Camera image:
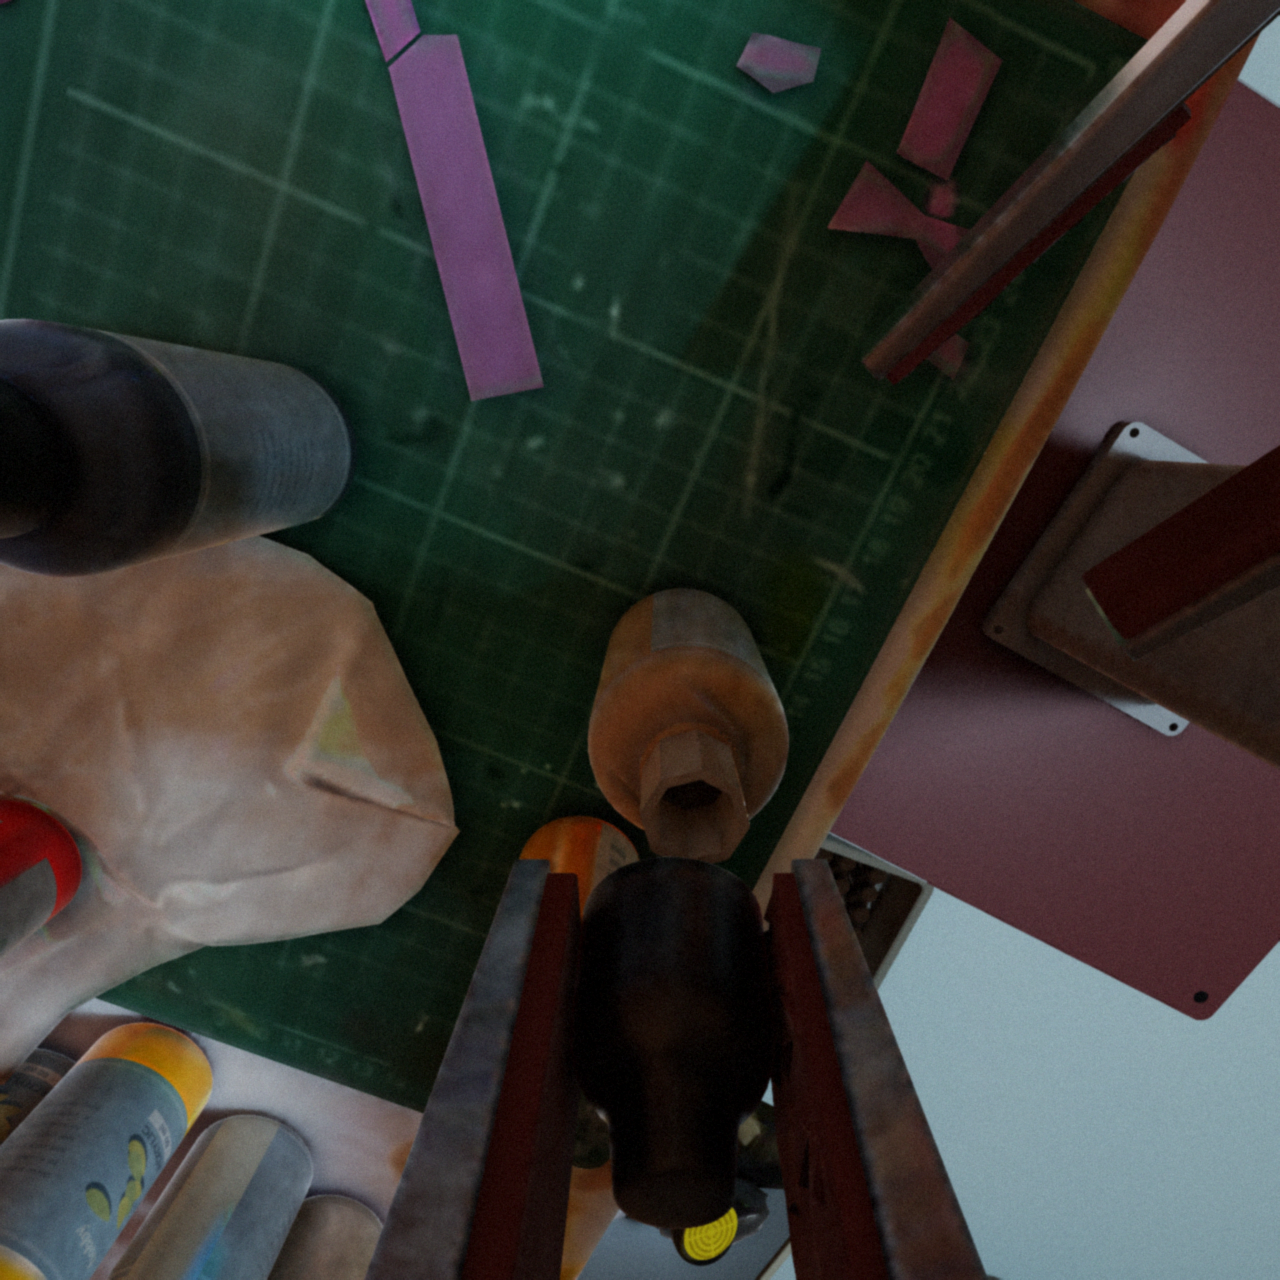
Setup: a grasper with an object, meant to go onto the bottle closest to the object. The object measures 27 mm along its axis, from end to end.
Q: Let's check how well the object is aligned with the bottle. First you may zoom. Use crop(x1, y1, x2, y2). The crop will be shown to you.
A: crop(310, 660, 900, 1250)
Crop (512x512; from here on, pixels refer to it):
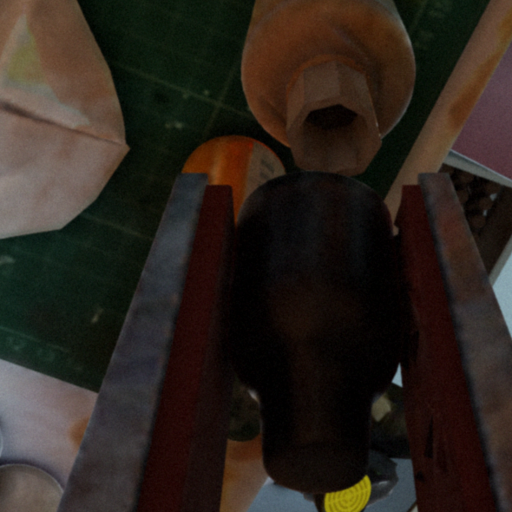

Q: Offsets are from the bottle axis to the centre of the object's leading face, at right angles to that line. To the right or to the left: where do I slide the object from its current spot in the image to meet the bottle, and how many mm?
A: To the right, 3.5 mm

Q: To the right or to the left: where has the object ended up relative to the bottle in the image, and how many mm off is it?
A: To the left, 3.5 mm

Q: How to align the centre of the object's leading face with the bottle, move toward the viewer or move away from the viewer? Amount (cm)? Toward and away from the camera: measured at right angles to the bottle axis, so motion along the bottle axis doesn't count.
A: Toward, 0.01 cm

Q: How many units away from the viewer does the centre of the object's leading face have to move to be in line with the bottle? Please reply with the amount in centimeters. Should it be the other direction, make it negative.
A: -0.01

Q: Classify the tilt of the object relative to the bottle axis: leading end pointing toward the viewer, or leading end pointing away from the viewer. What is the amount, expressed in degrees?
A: Toward, 15.0°

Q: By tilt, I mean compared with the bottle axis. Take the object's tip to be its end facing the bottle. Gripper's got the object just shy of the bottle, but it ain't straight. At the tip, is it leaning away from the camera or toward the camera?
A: Toward

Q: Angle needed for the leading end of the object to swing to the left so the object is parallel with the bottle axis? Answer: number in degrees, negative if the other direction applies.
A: 1.7

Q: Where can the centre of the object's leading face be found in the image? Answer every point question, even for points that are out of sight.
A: (314, 224)

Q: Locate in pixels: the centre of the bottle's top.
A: (333, 139)

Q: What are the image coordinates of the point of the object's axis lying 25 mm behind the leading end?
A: (314, 444)

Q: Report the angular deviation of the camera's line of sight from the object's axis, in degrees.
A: 50.3°

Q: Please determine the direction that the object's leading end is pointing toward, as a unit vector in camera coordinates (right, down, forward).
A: [0.03, -0.50, 0.86]

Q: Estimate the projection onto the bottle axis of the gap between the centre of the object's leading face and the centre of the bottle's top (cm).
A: 2.11 cm

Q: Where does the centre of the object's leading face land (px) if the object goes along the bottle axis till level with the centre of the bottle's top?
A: (311, 141)

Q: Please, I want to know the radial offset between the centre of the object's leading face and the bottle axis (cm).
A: 0.35 cm
